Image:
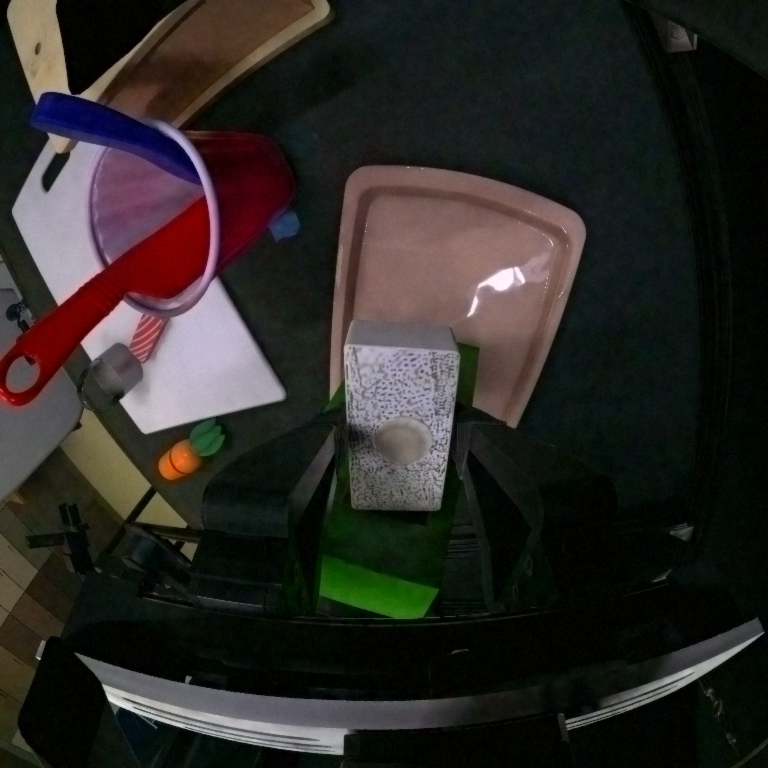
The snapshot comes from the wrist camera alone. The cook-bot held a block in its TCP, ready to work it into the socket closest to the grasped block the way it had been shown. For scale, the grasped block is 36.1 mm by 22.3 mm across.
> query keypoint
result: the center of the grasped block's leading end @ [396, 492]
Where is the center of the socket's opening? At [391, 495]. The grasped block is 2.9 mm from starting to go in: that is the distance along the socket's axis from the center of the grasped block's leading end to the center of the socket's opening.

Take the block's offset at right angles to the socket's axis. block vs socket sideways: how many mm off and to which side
2 mm, right

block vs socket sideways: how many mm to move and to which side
2 mm, left

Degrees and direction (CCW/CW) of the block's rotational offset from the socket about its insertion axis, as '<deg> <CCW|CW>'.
13 CCW

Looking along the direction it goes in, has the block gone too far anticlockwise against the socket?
Yes

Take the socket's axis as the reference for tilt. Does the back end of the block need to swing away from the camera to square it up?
No

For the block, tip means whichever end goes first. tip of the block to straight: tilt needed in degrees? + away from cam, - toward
+7°

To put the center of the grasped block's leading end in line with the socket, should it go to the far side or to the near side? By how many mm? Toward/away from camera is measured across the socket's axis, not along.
0 mm

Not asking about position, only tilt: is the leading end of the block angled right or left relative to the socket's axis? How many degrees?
6° right

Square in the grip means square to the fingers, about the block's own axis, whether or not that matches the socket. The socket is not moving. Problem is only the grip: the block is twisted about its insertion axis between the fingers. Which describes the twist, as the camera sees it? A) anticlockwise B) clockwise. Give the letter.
B

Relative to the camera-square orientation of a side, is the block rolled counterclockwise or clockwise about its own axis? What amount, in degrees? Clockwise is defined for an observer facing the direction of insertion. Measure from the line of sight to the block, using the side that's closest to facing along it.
1° counterclockwise
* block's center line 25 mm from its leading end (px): [397, 447]
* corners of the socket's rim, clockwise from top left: [358, 464], [437, 485], [427, 527], [341, 503]
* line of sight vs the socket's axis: 37°
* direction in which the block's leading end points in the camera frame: [-0.01, 0.86, 0.50]
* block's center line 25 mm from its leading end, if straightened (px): [404, 453]
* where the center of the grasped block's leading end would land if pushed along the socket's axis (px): [395, 496]
